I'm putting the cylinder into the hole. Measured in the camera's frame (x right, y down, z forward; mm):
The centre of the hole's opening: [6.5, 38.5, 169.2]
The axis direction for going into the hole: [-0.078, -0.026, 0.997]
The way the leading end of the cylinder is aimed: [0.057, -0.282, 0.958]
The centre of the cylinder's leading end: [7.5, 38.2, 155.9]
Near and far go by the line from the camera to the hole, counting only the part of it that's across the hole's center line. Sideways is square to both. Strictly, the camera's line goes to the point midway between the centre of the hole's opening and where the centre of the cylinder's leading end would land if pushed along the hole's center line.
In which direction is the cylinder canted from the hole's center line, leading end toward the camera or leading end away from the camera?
Toward

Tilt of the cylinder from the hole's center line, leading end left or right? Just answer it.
Right

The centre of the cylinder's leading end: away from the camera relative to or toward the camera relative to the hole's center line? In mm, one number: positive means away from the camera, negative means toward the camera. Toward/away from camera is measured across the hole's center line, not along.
-1
